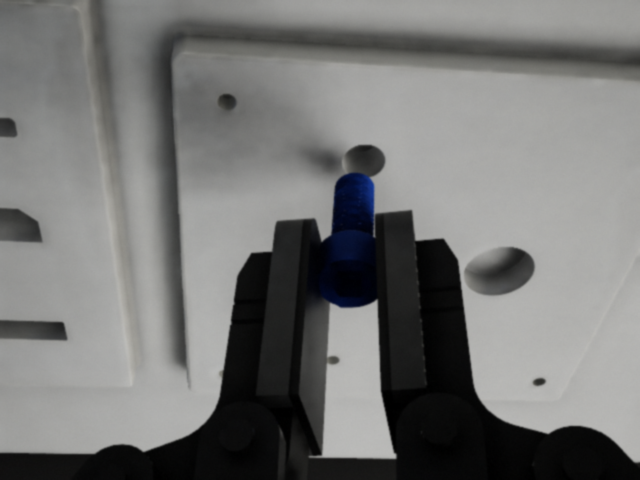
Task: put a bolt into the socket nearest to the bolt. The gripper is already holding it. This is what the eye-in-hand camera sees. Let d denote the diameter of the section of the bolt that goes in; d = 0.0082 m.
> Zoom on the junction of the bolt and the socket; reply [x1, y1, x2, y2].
[270, 60, 470, 260]
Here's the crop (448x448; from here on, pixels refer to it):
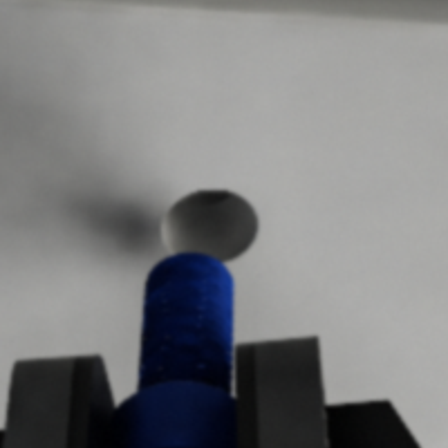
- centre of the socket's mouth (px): (210, 228)
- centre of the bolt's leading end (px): (189, 285)
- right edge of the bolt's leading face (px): (234, 283)
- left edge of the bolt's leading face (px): (144, 288)
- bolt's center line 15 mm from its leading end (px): (184, 393)
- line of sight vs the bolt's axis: 39 deg
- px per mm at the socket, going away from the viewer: 8.3
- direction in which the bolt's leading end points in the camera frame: [0.06, -0.67, 0.74]
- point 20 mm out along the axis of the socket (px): (227, 372)
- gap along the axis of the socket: 6.0 mm
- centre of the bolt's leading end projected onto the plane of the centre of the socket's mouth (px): (185, 245)

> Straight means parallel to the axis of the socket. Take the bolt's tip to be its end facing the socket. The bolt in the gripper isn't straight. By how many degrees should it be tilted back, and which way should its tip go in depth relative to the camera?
2°, tip toward the camera

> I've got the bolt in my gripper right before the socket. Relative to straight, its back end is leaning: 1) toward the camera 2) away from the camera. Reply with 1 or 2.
1

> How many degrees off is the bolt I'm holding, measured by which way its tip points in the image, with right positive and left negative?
5°

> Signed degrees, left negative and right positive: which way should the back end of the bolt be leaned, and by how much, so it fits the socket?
+5°

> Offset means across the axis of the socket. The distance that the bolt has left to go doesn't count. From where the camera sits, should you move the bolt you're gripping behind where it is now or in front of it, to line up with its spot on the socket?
In front

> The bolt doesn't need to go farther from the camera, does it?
No, it doesn't.
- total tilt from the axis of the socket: 6 deg
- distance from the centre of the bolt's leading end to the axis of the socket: 3.0 mm
